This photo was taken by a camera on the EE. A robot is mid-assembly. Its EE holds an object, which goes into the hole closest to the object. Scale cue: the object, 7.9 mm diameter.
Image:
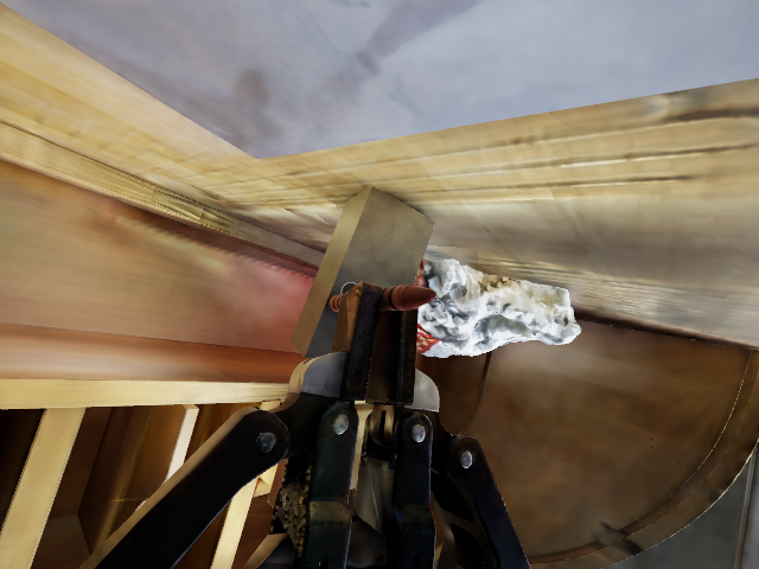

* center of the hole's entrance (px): [350, 292]
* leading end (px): [335, 303]
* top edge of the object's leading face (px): [336, 296]
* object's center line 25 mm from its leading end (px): [353, 302]
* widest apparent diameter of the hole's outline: 18 px
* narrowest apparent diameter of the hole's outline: 17 px
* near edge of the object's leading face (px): [328, 302]
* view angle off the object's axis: 17.5°
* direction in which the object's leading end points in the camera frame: [-0.42, 0.08, 0.90]
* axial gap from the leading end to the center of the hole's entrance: 1.2 mm
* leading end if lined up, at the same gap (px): [351, 292]
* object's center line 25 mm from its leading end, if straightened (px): [353, 307]
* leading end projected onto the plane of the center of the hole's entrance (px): [335, 303]
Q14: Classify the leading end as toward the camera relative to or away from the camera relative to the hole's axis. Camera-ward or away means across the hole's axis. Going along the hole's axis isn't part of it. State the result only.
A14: toward
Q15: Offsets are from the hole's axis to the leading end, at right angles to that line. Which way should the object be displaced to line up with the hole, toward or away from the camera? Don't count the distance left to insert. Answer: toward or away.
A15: away
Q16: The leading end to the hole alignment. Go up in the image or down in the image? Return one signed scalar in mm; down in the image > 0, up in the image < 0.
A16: -6.9
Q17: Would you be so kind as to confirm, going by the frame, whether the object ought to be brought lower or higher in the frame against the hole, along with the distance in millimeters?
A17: Higher, 6.9 mm
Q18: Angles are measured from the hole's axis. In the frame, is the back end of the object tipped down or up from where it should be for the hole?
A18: up
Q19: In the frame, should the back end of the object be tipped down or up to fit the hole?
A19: down
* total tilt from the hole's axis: 5.4°
